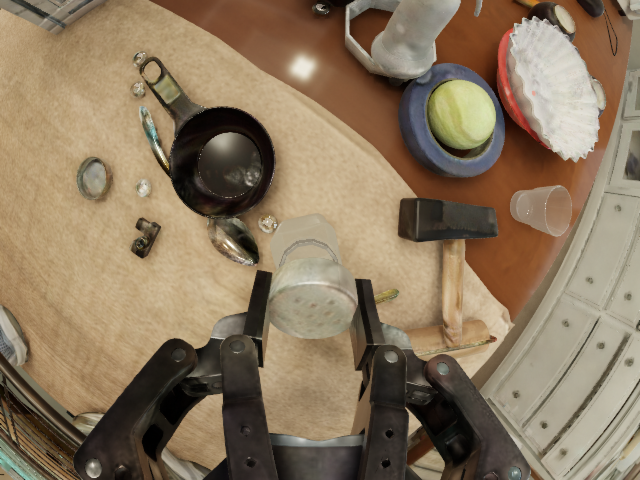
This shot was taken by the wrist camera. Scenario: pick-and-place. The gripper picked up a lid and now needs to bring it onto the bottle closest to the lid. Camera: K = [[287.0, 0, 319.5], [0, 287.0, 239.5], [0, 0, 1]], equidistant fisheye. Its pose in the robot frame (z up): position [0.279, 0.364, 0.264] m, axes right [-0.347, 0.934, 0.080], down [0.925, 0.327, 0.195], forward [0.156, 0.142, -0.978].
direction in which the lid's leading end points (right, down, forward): [-0.02, -0.59, 0.80]
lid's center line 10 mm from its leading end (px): (312, 304)
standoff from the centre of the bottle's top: 32.2 mm
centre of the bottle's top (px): (309, 271)
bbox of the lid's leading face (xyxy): [268, 255, 355, 315]
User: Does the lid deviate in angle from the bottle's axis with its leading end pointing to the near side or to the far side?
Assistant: near side
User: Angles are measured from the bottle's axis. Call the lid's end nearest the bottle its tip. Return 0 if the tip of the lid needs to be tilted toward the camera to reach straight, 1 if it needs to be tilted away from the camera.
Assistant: 1
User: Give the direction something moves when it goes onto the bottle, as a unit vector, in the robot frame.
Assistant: [0.00, 0.00, -1.00]
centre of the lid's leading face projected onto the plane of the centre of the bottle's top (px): (309, 268)
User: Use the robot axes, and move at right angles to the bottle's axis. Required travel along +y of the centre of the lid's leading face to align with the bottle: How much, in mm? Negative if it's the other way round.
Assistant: 0.7
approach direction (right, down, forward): [-0.08, -0.19, 0.98]
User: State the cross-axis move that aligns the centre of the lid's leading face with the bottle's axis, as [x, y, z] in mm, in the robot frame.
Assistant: [1.4, 0.7, 0.0]
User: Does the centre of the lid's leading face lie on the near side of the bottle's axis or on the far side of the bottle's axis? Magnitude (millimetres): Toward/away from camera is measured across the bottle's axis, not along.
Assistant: 1.6 mm to the near side
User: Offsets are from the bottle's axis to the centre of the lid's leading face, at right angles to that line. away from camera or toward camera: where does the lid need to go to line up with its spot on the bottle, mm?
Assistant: away from camera, 1.6 mm
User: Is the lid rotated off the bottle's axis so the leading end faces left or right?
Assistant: right
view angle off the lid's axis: 46.1°
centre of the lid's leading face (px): (312, 288)
